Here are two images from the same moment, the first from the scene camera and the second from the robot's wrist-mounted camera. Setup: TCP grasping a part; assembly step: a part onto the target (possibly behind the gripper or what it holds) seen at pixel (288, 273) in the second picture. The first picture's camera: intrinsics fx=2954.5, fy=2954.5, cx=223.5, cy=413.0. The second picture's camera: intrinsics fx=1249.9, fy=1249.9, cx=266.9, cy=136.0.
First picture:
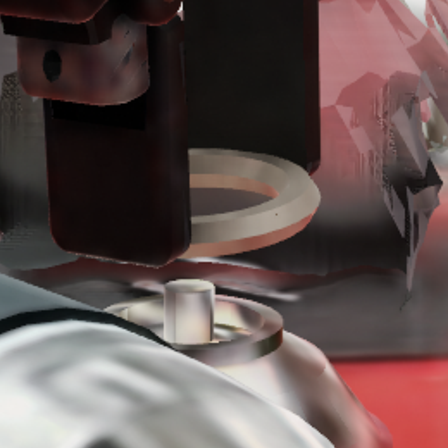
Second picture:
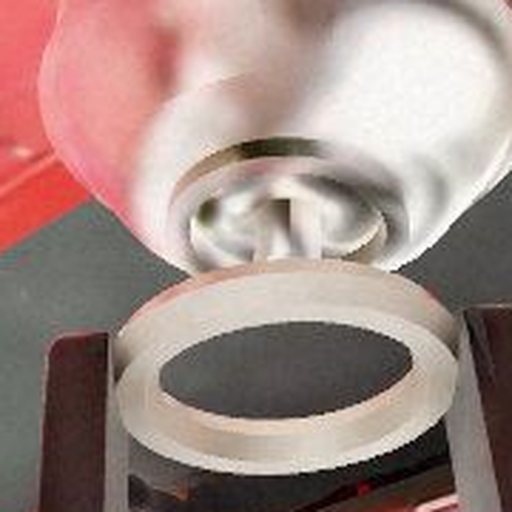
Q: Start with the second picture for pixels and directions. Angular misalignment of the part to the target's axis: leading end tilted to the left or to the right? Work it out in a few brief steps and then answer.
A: Leading end at (284, 354)
10 mm back along its center line: (290, 434)
If it were straight, that would be at (284, 434)
The difference has a component of 6.6 px to the right
At about 9.22 px/mm, that's 6.6 / 9.22 = 0.7 mm
Its rear end leans asin(0.7 / 10) = 4° that way, so its leading end points to the left
Answer: Left
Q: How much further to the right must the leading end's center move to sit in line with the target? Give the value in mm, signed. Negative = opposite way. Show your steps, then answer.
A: Leading end at (284, 354), target at (288, 273)
Gap along the axis ≈ 11.1 mm
Pushed straight on, it lands at (284, 273)
Its miss has a component of 3.5 px to the left
Scale that way ≈ 8.37 px/mm
Offset = 3.5 / 8.37 = 0.4 mm
Answer: 0.4
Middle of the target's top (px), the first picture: (189, 286)
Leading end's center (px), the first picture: (190, 218)
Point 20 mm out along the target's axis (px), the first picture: (189, 164)
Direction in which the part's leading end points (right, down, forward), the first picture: [0.05, 0.92, 0.38]
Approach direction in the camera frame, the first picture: [-0.01, 0.94, 0.33]
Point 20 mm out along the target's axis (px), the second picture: (288, 424)
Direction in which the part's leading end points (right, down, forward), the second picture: [-0.06, -0.76, 0.65]
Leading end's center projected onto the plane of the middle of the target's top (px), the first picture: (190, 285)
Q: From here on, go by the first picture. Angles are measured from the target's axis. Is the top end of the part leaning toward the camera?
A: Yes
